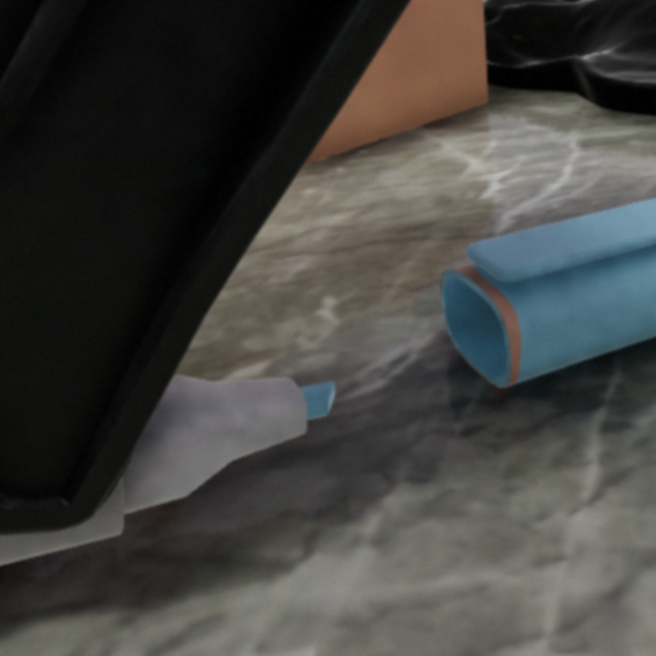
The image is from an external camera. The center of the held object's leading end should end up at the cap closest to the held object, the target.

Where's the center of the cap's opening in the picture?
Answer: [473, 326]

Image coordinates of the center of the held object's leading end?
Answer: [338, 393]

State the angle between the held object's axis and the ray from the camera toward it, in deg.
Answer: 71°

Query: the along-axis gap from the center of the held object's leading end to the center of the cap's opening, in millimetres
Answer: 24 mm

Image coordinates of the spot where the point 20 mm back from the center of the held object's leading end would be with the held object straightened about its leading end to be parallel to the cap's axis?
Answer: [177, 442]

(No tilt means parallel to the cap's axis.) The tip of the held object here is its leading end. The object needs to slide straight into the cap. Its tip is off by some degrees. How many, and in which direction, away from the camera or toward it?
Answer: 6 degrees, away from the camera.

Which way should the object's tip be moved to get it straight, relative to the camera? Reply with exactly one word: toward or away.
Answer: toward

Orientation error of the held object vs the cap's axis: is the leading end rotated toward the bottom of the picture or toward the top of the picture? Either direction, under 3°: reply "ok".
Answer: Down

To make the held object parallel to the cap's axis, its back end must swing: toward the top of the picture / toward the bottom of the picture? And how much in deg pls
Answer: Down, 5°

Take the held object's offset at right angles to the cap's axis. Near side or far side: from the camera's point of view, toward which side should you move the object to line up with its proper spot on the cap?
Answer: Far side

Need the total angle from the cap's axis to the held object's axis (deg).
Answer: 8°
